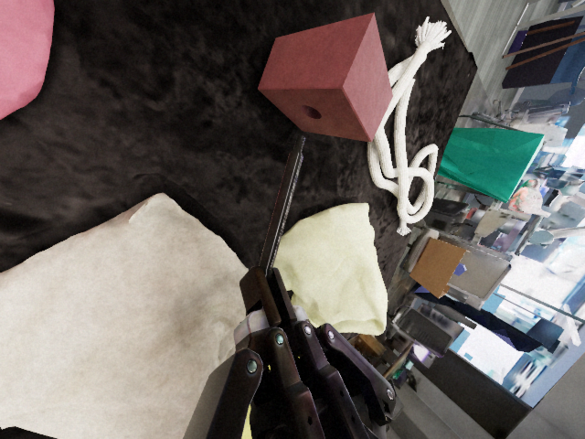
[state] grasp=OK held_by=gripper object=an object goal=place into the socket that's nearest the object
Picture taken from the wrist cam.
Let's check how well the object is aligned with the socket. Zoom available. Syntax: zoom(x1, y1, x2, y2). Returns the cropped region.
zoom(260, 70, 380, 190)
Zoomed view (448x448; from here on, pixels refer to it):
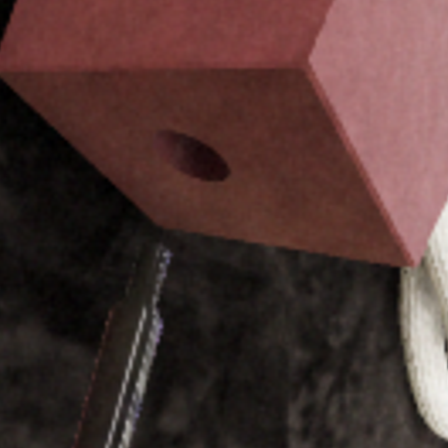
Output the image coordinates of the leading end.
[154, 250]
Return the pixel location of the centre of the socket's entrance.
[190, 157]
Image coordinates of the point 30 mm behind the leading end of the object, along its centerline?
[111, 407]
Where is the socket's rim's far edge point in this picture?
[183, 173]
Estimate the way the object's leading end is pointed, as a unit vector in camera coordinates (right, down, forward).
[0.26, -0.96, 0.01]
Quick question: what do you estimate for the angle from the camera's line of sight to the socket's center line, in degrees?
69 degrees
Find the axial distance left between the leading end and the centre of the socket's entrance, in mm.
17.2 mm
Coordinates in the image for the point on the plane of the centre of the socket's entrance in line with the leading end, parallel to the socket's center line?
[192, 157]
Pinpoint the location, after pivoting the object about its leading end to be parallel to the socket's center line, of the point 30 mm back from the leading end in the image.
[92, 403]
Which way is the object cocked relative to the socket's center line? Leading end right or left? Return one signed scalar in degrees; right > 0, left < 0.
-7
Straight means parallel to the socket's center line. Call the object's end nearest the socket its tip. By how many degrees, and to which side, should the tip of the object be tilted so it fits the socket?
7° to the right
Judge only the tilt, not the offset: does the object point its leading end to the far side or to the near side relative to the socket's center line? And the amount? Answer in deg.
far side, 10 degrees
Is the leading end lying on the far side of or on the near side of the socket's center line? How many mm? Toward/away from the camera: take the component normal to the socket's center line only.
near side, 0.6 mm
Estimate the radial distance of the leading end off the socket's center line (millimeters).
0.7 mm
